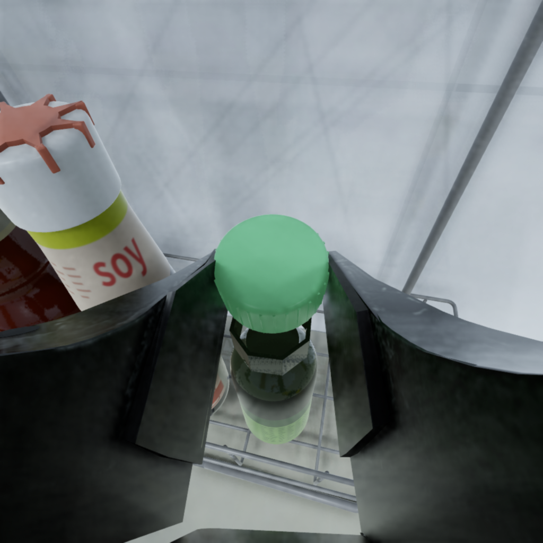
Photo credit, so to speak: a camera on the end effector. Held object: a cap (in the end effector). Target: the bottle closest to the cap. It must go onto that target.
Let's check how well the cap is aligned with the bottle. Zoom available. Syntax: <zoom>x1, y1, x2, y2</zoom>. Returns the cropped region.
<zoom>190, 210, 370, 390</zoom>
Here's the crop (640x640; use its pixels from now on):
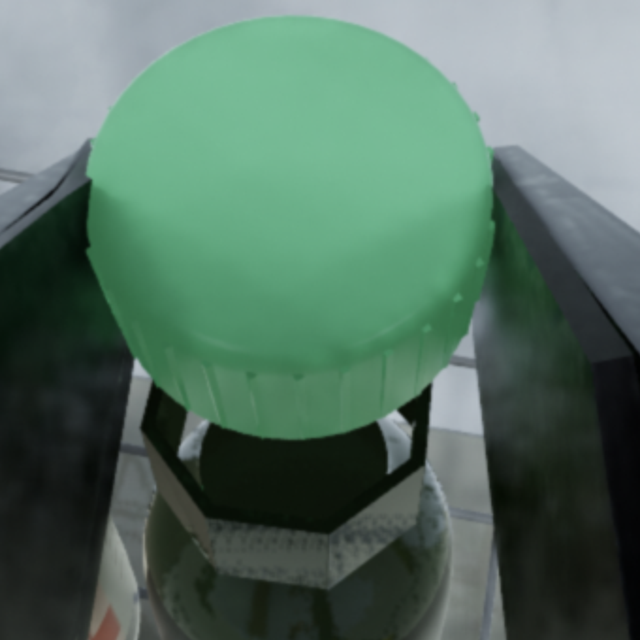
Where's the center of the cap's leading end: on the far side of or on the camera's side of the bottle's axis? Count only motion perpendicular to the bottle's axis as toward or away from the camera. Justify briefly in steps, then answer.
Lower end at (294, 264), bottle at (291, 392)
Gap along the axis ≈ 11.4 mm
Pushed straight on, it lands at (298, 326)
Its miss has a component of 66.0 px away from the camera
Scale that way ≈ 8.2 px/mm
Offset = 66.0 / 8.2 = 8.0 mm
Final answer: Far side
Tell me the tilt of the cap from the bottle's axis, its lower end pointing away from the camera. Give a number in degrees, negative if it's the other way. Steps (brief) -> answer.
Lower end at (294, 264)
10 mm back along its center line: (290, 215)
If it were straight, that would be at (290, 201)
The difference has a component of 13.2 px towards the camera
At about 8.48 px/mm, that's 13.2 / 8.48 = 1.6 mm
Its upper end leans asin(1.6 / 10) = 9° that way, so its lower end points away from the camera
Final answer: 9
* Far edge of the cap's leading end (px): (283, 111)
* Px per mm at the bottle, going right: 9.7
